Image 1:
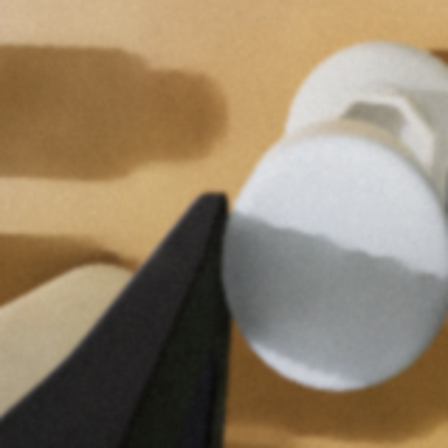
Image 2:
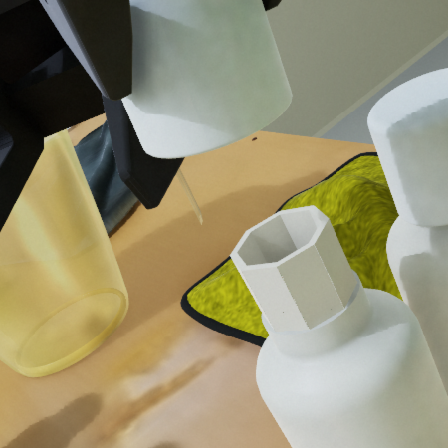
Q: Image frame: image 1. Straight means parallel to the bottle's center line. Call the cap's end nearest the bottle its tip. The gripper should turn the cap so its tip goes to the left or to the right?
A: So the tip goes to the right.
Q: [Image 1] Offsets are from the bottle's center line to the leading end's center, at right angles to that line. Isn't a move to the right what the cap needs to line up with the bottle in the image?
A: Yes
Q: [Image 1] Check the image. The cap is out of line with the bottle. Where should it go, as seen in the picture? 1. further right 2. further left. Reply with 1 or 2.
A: 1
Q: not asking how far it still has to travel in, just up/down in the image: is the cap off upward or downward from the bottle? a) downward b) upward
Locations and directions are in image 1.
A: a
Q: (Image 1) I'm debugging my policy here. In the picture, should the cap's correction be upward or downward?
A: Upward
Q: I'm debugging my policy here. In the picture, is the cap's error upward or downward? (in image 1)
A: Downward
